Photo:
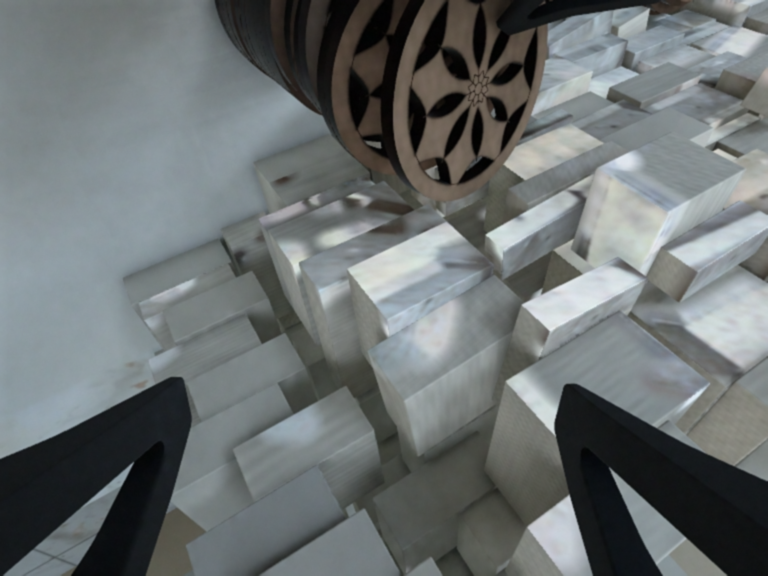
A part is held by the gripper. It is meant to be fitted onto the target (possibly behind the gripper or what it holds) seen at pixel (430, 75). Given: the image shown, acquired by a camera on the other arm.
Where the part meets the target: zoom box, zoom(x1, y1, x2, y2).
zoom(250, 0, 600, 350)
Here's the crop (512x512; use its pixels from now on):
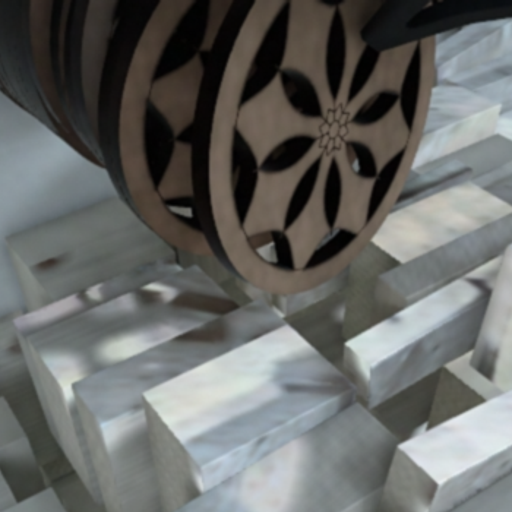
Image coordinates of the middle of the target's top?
[264, 110]
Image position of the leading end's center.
[315, 125]
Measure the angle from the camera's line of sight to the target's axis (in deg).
42.0
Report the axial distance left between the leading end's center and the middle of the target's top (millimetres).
25
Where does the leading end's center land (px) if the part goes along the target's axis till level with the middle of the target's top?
[278, 103]
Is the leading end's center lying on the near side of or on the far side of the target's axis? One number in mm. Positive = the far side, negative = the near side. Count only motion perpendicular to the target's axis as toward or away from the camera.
+5
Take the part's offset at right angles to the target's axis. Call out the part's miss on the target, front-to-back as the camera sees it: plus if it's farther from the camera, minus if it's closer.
+5 mm
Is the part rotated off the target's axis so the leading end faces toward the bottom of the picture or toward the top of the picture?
down
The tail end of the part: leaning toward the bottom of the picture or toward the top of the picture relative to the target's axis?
up
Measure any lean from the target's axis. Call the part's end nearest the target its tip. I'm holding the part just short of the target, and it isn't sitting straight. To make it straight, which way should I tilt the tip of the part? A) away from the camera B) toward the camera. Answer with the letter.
A
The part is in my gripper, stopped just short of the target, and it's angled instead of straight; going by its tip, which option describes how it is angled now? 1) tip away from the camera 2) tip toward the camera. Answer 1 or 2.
2
